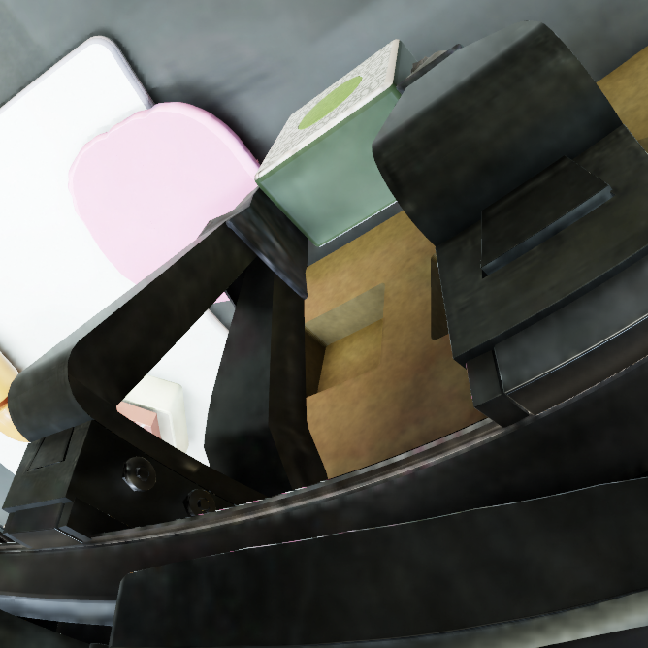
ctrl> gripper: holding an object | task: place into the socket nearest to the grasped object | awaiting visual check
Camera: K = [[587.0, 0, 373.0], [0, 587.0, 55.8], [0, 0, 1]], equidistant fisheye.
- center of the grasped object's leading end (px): (386, 167)
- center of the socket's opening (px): (485, 265)
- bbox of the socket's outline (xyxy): [429, 194, 557, 342]
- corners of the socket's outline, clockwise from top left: (429, 256), (532, 194), (557, 274), (431, 342)
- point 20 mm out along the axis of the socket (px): (445, 220)
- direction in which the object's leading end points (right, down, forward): [0.61, 0.75, 0.23]
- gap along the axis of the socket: 46 mm
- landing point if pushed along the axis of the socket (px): (491, 283)
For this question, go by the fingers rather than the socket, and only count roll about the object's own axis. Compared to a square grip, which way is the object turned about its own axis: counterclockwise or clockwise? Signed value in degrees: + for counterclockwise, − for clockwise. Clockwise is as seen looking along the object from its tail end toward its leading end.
-1
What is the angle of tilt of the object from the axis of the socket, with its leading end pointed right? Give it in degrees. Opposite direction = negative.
0
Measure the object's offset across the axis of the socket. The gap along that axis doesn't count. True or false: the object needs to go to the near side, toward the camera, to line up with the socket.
False
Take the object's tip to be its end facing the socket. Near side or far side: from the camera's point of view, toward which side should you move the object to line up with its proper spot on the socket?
Far side
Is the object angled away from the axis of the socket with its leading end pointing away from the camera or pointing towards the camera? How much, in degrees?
away, 1°
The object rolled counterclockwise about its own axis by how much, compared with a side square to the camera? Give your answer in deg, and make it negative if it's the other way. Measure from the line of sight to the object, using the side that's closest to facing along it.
-21
